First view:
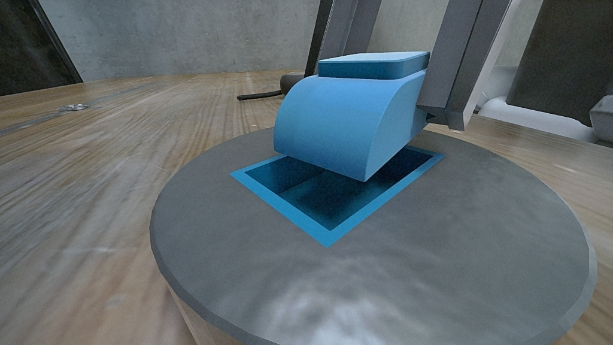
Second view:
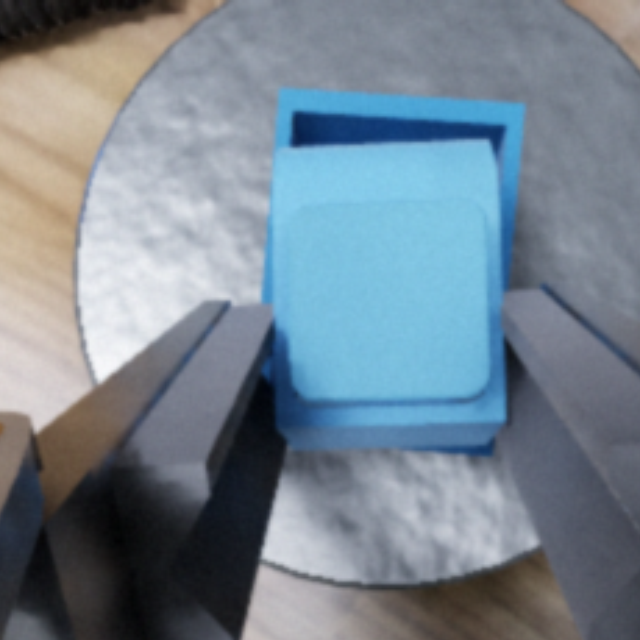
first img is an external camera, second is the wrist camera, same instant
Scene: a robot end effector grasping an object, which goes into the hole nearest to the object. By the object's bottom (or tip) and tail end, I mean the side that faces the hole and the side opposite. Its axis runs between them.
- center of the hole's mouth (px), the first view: [342, 163]
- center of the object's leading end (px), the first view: [357, 136]
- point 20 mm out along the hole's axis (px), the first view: [346, 102]
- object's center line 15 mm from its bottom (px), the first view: [359, 90]
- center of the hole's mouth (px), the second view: [385, 271]
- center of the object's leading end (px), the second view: [385, 303]
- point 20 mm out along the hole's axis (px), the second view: [386, 225]
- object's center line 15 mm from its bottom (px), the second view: [386, 266]
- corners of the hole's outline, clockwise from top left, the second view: [292, 110], [507, 125], [479, 433], [266, 415]
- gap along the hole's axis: 0.74 cm
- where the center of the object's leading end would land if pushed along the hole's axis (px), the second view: [385, 316]
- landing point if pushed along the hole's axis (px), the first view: [355, 156]

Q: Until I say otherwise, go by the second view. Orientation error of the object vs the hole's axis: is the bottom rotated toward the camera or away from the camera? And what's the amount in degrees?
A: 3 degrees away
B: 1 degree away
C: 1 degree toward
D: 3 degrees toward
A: D

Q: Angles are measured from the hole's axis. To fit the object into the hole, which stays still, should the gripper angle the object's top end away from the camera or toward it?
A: Angle the top end 3 degrees toward the camera.

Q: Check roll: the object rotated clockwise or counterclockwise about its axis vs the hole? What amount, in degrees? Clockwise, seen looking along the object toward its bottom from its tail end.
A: counterclockwise, 6 degrees

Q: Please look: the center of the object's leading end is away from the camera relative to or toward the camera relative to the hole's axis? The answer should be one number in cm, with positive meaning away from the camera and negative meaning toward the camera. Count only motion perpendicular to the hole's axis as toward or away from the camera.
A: -0.78

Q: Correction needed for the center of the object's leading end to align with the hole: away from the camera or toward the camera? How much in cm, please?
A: away, 0.78 cm

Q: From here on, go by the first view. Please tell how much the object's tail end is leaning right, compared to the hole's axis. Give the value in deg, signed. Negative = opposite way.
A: -2

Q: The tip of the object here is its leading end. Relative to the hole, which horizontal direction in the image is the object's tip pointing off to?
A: Right
